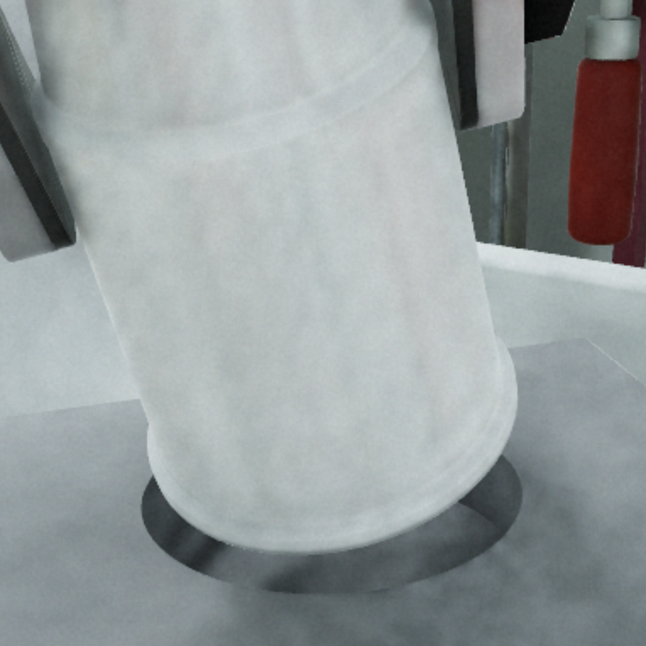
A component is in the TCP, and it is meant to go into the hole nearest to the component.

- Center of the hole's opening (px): (333, 488)
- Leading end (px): (333, 415)
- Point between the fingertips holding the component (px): (257, 149)
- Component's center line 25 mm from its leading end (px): (286, 247)
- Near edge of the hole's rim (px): (337, 593)
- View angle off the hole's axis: 61.2 degrees
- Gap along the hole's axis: 11 mm
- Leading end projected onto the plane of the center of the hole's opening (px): (336, 491)

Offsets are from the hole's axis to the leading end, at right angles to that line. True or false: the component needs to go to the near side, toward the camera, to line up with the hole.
False

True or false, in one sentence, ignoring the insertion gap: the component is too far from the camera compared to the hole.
False, it is not too far from the camera.

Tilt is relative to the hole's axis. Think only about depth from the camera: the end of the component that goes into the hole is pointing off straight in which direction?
Away from the camera

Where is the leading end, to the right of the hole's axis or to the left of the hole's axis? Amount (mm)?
0 mm

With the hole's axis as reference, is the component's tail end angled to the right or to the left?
Left

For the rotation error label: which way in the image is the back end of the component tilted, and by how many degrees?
Left, 9.9°
